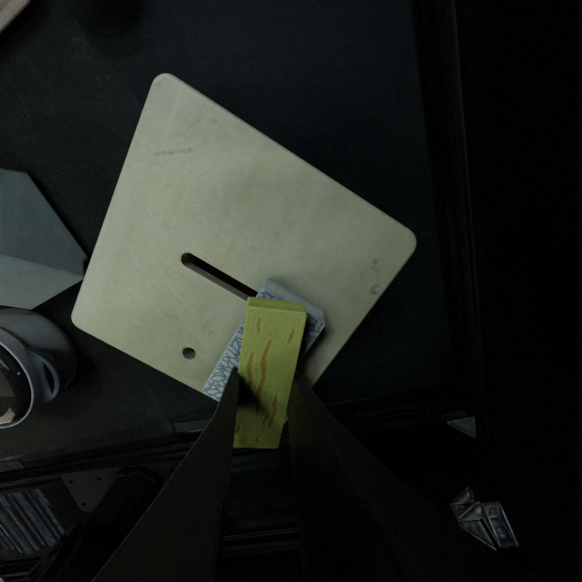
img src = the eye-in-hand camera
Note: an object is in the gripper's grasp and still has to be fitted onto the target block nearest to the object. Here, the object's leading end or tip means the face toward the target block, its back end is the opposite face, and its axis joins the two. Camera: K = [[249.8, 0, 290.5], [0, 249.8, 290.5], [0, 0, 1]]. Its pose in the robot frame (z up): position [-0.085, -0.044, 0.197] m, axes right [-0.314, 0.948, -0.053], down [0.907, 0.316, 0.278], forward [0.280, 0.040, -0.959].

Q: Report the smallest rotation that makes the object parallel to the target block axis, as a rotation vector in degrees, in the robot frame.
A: [10, 0, 0]
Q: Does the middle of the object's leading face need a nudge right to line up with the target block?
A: no
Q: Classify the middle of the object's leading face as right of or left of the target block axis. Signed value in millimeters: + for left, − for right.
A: -4
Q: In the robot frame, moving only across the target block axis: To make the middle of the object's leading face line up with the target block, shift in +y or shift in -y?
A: -y
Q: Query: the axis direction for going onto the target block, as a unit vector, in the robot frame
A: [0.00, 0.00, -1.00]
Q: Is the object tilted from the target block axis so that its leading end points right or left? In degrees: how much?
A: left, 10°
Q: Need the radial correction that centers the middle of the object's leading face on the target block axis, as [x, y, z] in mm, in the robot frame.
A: [0.1, -3.5, 0.0]
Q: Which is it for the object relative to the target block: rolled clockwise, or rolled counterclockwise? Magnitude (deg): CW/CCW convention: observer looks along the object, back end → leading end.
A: counterclockwise, 20°
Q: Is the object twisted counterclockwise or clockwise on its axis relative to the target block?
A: counterclockwise
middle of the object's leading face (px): [264, 370]
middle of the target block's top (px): [259, 361]
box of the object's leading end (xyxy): [230, 295, 303, 430]
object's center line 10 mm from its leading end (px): [264, 384]
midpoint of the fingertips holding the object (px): [261, 372]
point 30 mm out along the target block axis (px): [246, 402]
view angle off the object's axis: 37°
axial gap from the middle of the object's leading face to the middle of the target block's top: 7 mm
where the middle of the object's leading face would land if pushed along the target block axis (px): [266, 363]
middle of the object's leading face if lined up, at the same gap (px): [257, 368]
